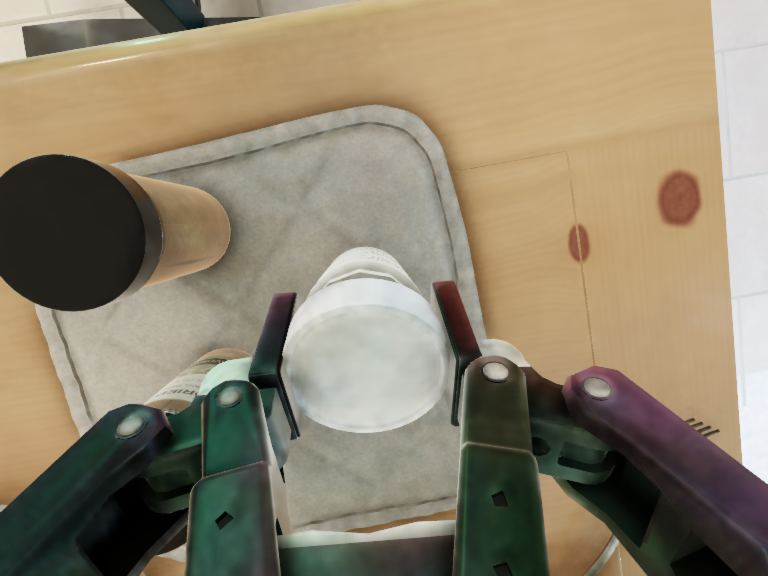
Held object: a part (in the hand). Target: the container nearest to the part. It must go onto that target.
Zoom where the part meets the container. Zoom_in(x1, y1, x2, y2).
zoom_in(220, 240, 480, 500)
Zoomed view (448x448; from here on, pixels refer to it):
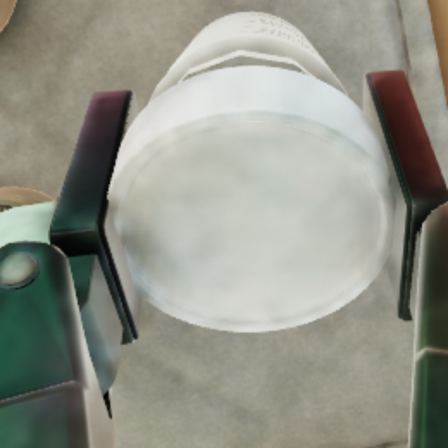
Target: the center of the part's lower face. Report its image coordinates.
[252, 180]
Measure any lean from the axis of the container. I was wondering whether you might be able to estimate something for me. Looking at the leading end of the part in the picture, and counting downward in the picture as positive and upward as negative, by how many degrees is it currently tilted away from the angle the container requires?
-22°
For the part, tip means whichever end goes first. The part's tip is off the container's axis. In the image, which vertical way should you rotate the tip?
Down
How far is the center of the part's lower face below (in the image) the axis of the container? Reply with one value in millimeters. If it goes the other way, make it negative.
0.4
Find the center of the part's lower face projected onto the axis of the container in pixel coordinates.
[250, 178]
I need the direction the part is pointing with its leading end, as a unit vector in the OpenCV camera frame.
[-0.05, -0.51, 0.86]
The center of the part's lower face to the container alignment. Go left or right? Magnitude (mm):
Left, 0.2 mm
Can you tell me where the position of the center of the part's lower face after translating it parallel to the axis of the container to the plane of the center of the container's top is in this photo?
[251, 163]
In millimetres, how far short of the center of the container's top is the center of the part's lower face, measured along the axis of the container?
Hard to tell from nearly end-on: probably 1 to 15 mm. A look from the side would help.
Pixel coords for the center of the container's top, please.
[249, 160]
